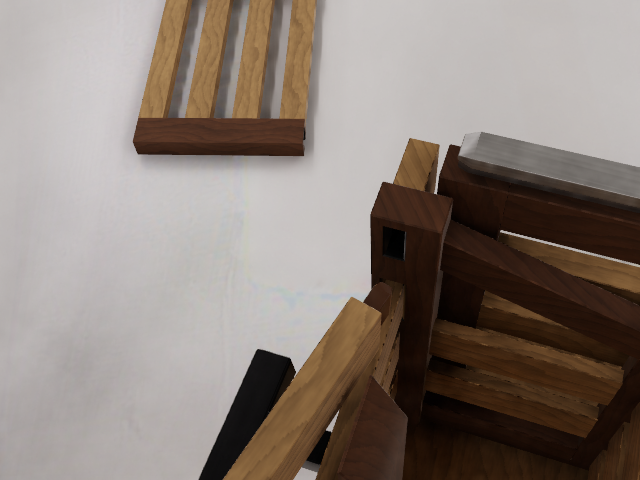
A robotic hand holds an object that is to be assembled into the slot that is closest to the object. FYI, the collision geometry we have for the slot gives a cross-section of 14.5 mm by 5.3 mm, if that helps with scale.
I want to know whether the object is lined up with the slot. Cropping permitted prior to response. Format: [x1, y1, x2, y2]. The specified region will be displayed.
[220, 140, 560, 480]
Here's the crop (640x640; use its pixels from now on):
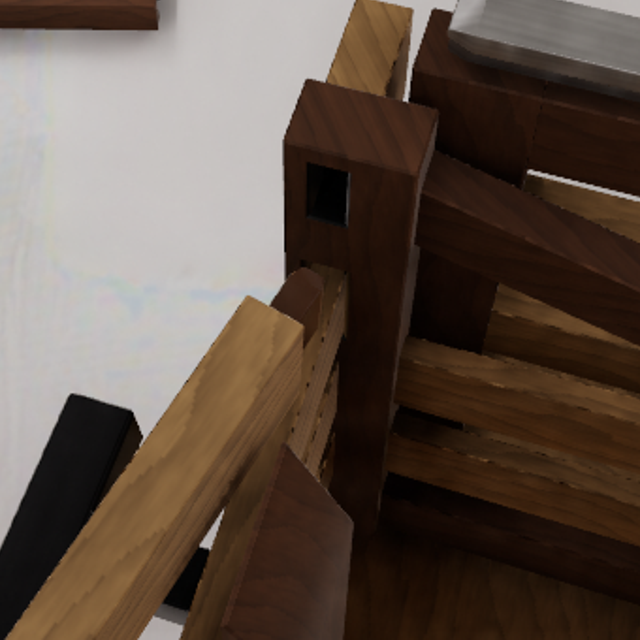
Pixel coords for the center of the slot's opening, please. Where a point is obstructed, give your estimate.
[327, 196]
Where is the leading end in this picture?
[312, 288]
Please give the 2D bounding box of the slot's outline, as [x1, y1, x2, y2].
[308, 165, 348, 226]
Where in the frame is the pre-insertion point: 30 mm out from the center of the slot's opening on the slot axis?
[265, 372]
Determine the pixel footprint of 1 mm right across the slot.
6.8
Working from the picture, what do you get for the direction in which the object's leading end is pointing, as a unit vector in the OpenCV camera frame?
[0.55, -0.73, 0.42]
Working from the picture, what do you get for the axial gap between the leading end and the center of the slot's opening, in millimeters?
16.5
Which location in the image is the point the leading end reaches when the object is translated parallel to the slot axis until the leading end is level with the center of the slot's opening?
[345, 194]
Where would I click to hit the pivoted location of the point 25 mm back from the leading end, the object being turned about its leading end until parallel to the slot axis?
[258, 446]
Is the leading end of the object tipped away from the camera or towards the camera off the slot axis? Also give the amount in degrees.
2 degrees towards
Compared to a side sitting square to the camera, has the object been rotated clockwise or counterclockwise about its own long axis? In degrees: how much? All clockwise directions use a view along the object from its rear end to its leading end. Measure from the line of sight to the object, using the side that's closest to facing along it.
13 degrees counterclockwise
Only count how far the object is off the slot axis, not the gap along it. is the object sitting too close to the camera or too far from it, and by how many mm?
too close to the camera, 2.3 mm
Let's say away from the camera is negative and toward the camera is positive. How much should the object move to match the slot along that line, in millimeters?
-2.3 mm
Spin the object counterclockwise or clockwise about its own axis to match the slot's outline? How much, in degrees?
1 degree counterclockwise
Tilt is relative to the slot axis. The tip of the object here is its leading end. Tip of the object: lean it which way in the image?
Left
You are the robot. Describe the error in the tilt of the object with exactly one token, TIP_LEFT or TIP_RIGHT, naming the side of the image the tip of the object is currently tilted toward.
TIP_RIGHT
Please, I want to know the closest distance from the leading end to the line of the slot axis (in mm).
3.3
